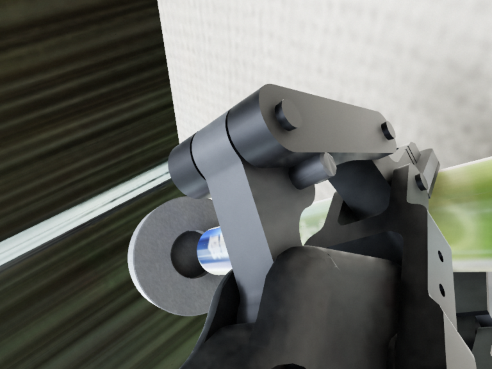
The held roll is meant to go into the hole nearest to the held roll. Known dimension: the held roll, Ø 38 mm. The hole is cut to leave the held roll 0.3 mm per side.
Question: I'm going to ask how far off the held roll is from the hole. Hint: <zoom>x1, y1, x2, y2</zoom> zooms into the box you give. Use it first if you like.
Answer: <zoom>150, 190, 280, 320</zoom>
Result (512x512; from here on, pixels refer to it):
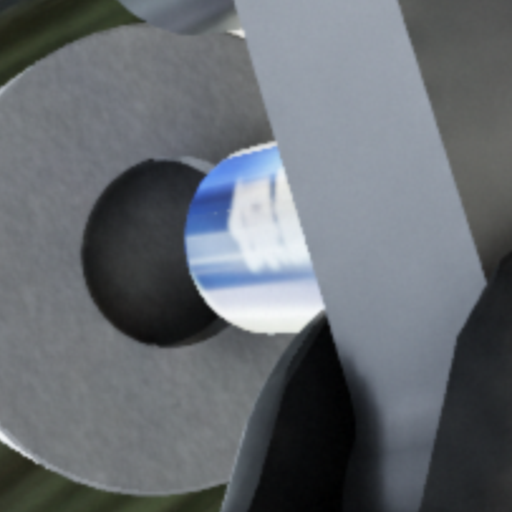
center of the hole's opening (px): (175, 250)
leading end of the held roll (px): (265, 238)
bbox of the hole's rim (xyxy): [81, 155, 263, 347]
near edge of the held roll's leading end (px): (182, 243)
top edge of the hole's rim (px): (171, 155)
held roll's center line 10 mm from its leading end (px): (288, 235)
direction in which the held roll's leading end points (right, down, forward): [-0.53, 0.22, 0.82]
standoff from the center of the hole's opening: 5.0 mm
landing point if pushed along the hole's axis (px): (257, 239)
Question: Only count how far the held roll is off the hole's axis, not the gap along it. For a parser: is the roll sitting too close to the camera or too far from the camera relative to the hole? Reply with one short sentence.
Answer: It is too far from the camera.
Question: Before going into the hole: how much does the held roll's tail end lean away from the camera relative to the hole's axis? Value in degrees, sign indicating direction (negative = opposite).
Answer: +7
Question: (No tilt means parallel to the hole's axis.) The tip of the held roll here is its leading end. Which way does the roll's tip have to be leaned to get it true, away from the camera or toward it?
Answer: Away
